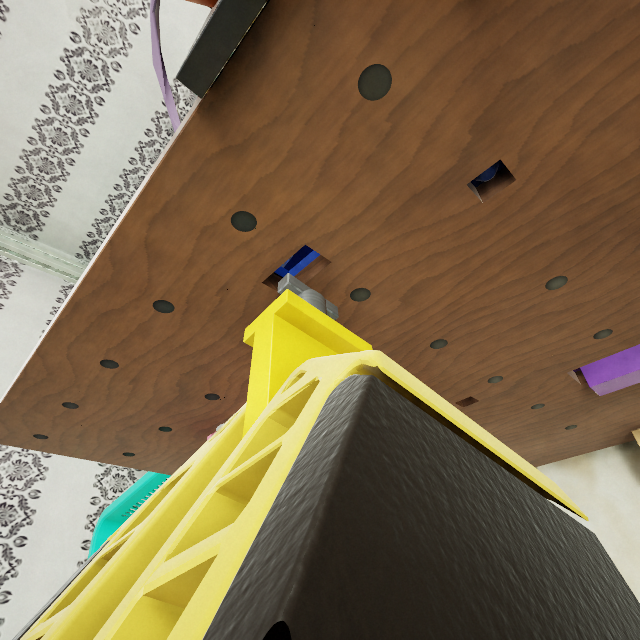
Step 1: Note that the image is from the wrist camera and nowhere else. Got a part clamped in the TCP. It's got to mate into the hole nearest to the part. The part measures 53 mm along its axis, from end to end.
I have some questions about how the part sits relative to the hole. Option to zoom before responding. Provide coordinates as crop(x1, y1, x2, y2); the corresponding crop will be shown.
crop(220, 180, 470, 430)
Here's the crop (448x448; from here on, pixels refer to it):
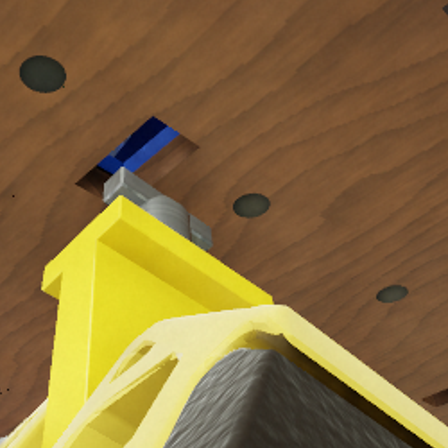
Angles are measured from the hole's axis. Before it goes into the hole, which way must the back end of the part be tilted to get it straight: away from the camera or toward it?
The back end must be tilted 11° away from the camera.
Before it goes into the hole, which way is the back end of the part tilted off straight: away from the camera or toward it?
The back end is tilted 11° toward the camera.
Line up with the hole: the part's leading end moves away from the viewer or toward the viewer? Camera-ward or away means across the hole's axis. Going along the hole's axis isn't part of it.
Away
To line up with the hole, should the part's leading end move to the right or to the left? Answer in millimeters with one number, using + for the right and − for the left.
-3
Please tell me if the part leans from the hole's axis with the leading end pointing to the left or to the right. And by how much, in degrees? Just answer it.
Right, 1 degree
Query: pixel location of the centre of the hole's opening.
(135, 165)
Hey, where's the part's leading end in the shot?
(159, 206)
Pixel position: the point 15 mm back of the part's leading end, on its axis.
(161, 283)
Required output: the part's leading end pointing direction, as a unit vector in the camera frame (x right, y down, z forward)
[-0.04, -0.66, 0.75]
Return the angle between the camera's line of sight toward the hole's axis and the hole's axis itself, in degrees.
46 degrees
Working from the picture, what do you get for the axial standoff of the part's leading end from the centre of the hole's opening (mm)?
12 mm
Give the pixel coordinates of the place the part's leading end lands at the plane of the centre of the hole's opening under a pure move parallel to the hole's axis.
(156, 145)
